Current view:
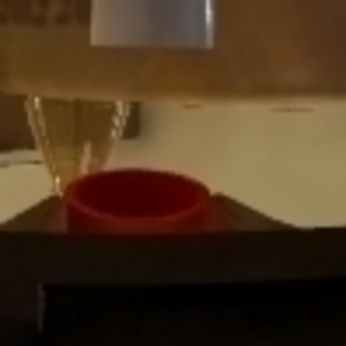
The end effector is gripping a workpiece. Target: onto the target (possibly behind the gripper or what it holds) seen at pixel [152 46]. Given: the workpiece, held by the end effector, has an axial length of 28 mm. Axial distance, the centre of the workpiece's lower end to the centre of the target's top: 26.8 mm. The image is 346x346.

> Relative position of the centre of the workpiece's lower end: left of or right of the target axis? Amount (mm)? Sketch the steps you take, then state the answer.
Leading end at (137, 192), target at (152, 46)
Gap along the axis ≈ 26.8 mm
Pushed straight on, it lands at (140, 46)
Its miss has a component of 11.9 px left
Scale that way ≈ 5.56 px/mm
Offset = 11.9 / 5.56 = 2.1 mm
So: Left, 2.1 mm
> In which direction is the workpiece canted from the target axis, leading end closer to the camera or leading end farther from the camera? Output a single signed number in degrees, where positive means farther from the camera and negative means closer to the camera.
-12
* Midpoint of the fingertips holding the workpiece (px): (129, 213)
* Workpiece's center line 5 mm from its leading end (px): (136, 217)
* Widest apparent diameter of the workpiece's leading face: 149 px
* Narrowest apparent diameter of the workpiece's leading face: 53 px
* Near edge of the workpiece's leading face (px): (136, 221)
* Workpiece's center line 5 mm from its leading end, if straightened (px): (136, 219)
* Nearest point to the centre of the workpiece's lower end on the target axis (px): (149, 193)
